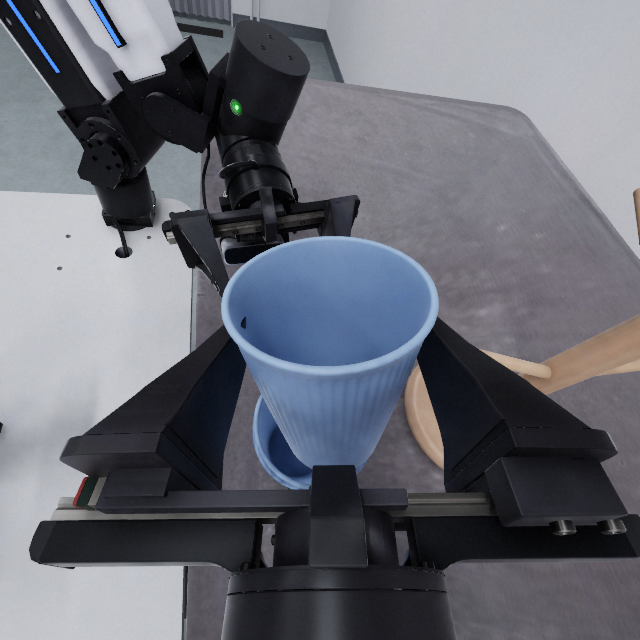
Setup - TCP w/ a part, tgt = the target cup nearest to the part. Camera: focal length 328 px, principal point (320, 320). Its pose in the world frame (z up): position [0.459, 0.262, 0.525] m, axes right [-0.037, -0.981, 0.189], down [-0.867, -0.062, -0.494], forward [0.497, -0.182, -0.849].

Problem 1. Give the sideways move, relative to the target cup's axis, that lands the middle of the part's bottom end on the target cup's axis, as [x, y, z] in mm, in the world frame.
[8.4, 6.3, 0.0]
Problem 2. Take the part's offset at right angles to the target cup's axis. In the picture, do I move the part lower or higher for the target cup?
Move it higher in the picture.
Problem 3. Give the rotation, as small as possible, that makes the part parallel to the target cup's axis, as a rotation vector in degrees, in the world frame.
[12, -17, 0]
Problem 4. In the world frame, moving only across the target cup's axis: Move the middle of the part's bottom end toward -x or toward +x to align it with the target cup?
+x
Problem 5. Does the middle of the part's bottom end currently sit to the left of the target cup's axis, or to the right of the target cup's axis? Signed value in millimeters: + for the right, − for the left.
6.6
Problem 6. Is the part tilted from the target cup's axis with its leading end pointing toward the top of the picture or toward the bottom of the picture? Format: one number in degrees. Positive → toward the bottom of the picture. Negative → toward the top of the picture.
17
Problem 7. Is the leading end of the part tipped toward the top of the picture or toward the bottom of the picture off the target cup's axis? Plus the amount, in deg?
down, 17°
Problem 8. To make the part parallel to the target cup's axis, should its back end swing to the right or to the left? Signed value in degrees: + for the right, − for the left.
13
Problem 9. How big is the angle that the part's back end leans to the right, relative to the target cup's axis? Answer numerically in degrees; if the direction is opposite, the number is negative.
-13
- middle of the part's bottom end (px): (332, 427)
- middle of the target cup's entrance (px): (316, 420)
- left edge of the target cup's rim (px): (257, 417)
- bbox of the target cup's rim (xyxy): [258, 366, 371, 485]
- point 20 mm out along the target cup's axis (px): (322, 412)
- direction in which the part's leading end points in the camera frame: [0.04, 0.73, 0.68]
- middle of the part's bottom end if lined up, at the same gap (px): (321, 413)
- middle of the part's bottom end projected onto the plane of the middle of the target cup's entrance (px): (326, 433)
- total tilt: 21°
